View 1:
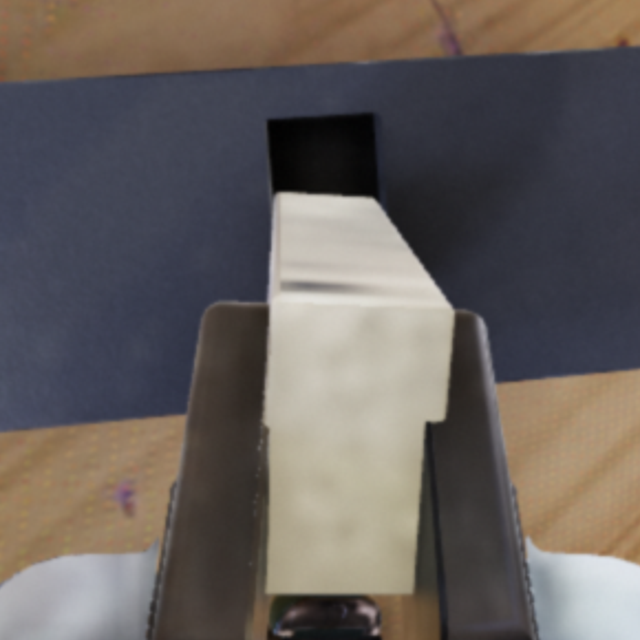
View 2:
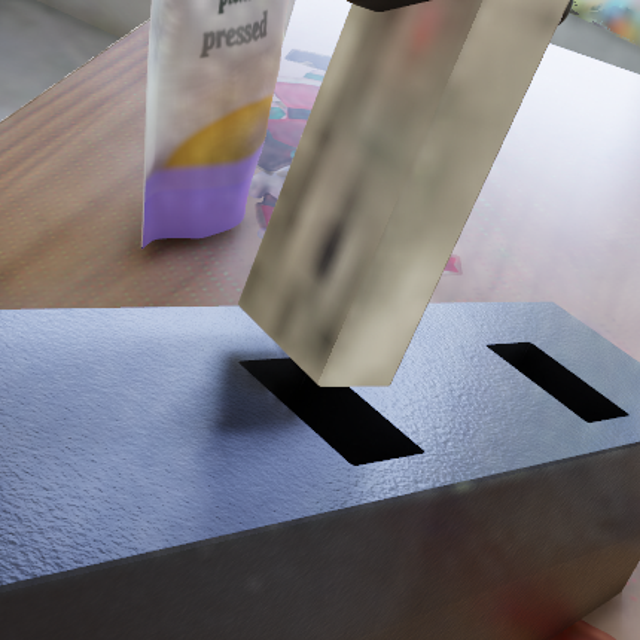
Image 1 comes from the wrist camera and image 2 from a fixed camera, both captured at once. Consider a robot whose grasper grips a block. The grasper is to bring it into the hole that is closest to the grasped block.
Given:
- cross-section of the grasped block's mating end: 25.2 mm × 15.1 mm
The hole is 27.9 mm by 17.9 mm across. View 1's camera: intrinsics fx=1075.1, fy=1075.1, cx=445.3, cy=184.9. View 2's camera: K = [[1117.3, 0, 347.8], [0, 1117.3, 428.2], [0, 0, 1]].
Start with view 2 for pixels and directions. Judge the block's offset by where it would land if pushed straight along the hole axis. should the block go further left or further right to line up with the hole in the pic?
further right
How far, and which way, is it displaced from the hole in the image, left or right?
6.8 mm left
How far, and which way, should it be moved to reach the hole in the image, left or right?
6.8 mm right
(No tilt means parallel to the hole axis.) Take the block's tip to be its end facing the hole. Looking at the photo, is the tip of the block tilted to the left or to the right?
To the right.
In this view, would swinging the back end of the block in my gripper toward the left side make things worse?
Yes
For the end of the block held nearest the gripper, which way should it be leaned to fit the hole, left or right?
right
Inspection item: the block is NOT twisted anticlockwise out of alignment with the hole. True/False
True
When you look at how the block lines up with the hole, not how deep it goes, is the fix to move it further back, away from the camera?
No
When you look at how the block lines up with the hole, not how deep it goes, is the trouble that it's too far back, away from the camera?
Yes
